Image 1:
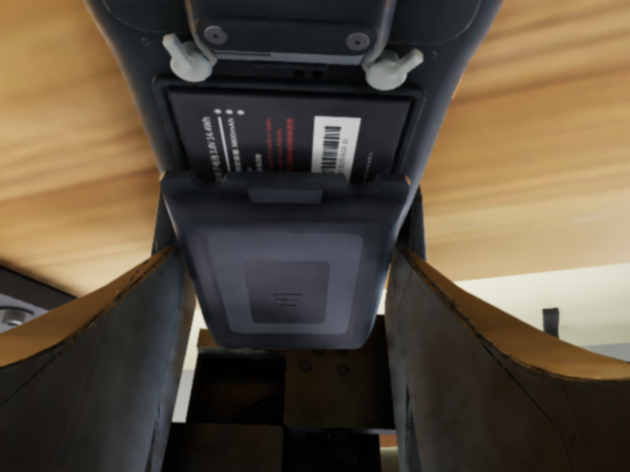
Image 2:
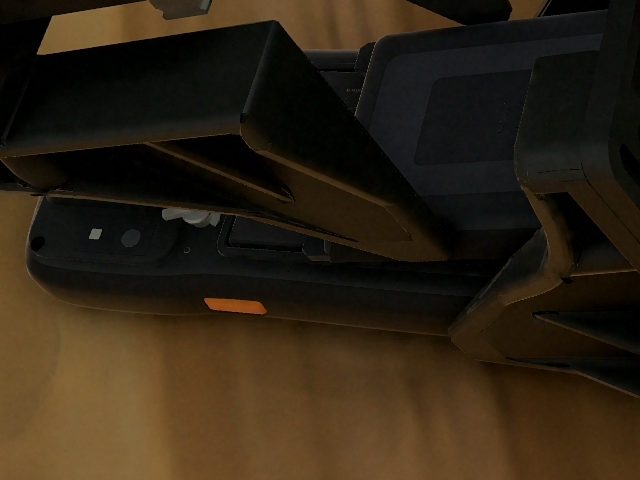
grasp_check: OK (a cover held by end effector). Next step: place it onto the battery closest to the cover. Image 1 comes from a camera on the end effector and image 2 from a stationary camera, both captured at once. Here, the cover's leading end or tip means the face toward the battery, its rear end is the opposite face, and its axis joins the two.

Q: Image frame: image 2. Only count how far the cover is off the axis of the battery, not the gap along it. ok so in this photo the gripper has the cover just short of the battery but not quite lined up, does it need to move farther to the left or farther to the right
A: farther to the left

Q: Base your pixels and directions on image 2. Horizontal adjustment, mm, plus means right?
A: -26.0 mm

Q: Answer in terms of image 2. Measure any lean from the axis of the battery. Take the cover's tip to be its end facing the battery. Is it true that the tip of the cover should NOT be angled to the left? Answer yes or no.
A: no

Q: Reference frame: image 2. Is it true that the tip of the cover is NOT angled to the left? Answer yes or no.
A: yes

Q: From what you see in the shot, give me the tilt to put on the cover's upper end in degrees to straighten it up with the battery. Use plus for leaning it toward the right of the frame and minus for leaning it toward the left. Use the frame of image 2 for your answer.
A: 8°

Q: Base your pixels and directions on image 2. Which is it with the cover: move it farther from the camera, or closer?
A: Move it farther from the camera, 15.2 mm.

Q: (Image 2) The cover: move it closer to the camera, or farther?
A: Farther

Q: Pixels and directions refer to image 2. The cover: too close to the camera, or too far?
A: Too close

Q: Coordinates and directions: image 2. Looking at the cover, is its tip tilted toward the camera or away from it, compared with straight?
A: toward

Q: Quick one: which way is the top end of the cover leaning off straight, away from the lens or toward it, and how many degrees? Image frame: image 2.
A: Away from the lens, 5°

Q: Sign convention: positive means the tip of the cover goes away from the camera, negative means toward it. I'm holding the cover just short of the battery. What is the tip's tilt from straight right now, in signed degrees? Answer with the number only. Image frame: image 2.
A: -5
